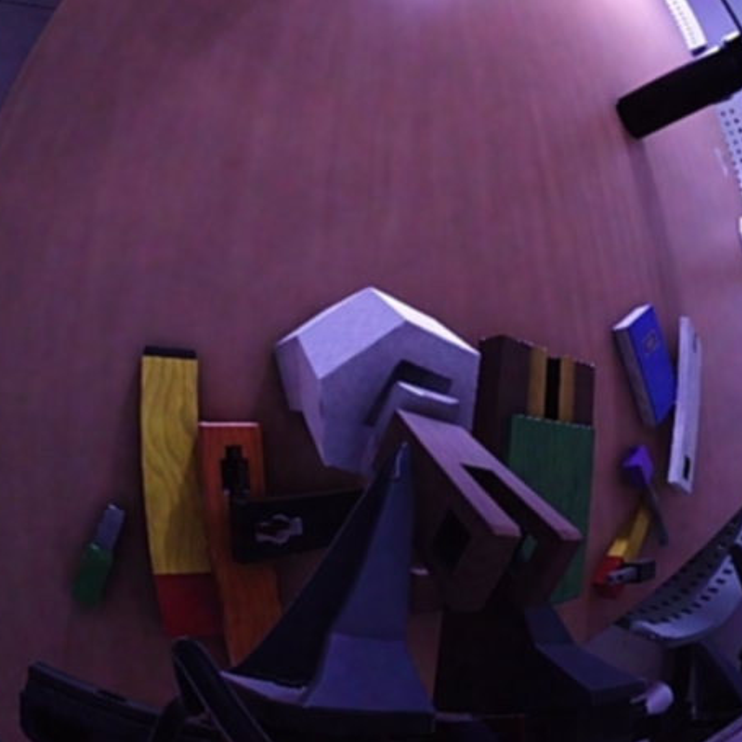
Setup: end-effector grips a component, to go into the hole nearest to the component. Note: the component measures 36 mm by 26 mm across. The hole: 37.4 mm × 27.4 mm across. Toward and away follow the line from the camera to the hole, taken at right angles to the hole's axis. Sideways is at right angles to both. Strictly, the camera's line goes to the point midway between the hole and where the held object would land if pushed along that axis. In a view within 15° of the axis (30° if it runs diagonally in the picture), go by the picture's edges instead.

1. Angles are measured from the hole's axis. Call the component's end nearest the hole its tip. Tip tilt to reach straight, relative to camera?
13° toward the camera.
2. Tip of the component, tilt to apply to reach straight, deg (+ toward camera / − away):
13°
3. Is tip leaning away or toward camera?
away
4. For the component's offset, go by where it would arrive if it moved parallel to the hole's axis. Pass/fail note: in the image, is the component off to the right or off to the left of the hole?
Off to the left
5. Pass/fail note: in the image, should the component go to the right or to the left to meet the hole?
To the right
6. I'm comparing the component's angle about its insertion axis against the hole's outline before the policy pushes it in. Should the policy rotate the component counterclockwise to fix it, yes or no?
No.
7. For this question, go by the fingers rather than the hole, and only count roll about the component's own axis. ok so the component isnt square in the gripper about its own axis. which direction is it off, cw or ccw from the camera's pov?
ccw
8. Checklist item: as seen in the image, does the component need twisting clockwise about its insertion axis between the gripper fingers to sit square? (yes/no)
Yes
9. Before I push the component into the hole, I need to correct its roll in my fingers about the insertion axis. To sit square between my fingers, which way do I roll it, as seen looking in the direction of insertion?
Clockwise
